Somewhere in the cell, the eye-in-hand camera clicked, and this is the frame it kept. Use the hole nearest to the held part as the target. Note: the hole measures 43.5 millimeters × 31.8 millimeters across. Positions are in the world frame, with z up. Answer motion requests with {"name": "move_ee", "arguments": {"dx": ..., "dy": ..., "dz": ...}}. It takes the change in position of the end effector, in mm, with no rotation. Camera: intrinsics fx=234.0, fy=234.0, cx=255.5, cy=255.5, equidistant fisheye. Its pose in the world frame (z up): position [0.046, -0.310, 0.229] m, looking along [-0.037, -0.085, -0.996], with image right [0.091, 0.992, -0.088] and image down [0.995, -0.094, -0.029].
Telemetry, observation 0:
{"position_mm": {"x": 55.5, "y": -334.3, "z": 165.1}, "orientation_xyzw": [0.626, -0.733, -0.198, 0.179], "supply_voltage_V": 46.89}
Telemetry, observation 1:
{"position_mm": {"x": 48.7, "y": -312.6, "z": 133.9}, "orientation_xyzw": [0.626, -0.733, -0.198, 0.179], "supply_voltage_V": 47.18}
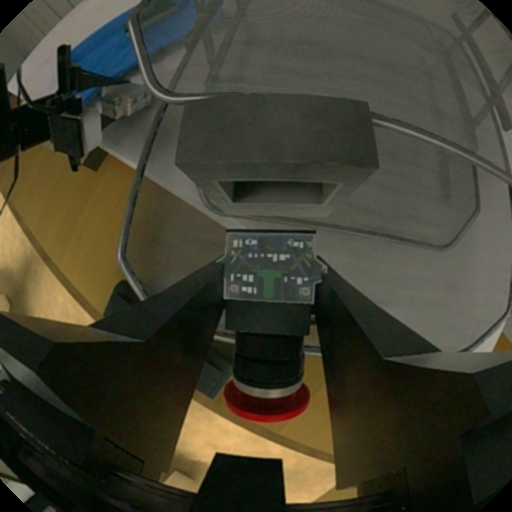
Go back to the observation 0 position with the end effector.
{"name": "move_ee", "arguments": {"dx": 6.8, "dy": -21.7, "dz": 31.2}}

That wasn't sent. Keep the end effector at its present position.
{"name": "move_ee", "arguments": {"dx": 0.0, "dy": 0.0, "dz": 0.0}}
